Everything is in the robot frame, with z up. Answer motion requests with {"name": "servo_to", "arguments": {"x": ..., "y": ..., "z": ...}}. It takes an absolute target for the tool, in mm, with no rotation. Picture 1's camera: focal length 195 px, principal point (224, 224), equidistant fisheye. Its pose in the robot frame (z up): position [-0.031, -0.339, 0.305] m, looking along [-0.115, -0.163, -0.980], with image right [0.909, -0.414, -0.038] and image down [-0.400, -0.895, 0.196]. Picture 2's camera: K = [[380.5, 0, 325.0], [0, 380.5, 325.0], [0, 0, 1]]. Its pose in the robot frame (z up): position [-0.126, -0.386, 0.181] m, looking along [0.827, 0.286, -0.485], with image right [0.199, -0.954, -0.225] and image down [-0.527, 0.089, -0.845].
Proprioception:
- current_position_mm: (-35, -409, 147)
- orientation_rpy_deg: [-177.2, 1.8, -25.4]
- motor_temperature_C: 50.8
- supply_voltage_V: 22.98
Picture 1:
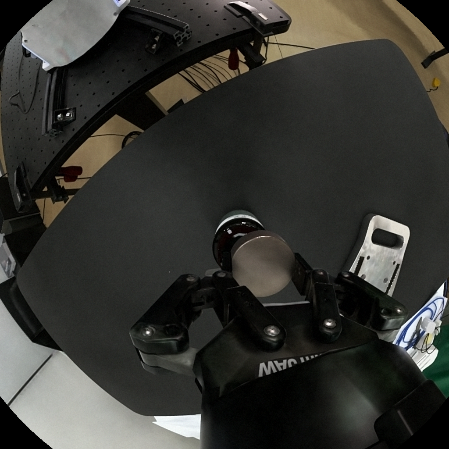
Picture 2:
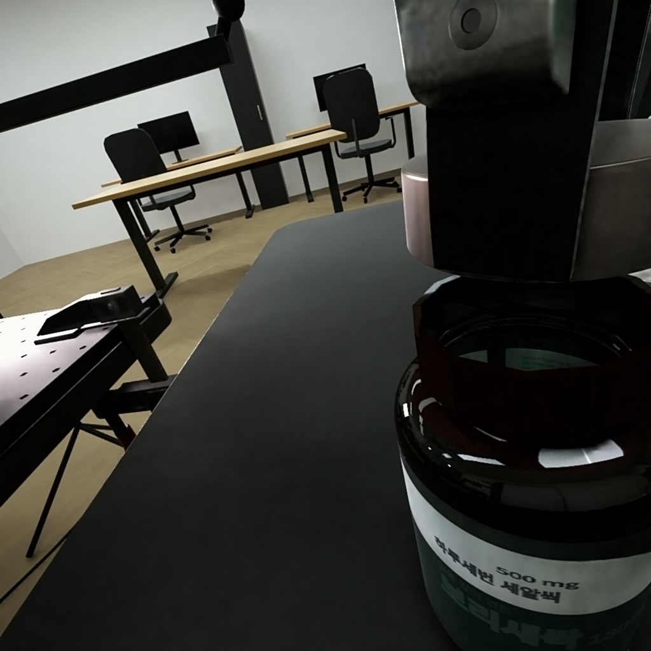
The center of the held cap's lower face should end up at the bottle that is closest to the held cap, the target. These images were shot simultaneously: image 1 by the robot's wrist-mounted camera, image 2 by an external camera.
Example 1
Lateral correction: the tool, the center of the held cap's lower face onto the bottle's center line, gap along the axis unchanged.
{"name": "servo_to", "arguments": {"x": -49, "y": -405, "z": 147}}
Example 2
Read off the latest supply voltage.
22.98 V
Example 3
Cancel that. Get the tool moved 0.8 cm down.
{"name": "servo_to", "arguments": {"x": -35, "y": -409, "z": 139}}
